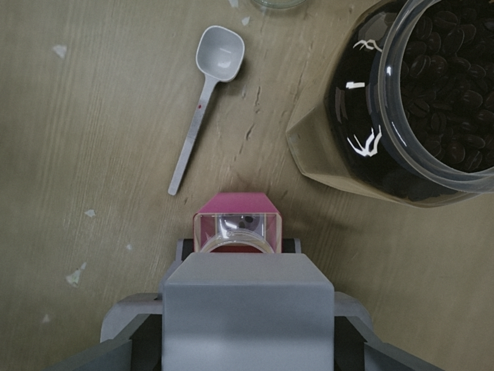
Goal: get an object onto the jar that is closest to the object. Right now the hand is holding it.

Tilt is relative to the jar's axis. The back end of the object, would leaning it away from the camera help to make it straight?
Yes
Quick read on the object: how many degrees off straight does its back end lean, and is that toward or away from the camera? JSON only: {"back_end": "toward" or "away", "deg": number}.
{"back_end": "toward", "deg": 5.8}
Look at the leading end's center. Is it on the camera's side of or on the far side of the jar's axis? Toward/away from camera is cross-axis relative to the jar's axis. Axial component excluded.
far side
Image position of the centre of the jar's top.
(236, 284)
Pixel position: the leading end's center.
(247, 312)
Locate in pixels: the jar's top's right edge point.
(281, 284)
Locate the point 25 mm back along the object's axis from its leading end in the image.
(247, 358)
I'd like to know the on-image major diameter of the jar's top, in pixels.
90 px
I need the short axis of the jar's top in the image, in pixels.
86 px
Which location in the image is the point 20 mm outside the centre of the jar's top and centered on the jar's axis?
(234, 315)
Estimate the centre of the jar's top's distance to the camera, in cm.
10.6 cm
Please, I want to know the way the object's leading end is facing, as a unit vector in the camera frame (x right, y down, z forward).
[0.00, 0.01, 1.00]
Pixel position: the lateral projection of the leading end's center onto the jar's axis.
(235, 288)
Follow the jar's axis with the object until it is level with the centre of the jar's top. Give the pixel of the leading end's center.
(247, 307)
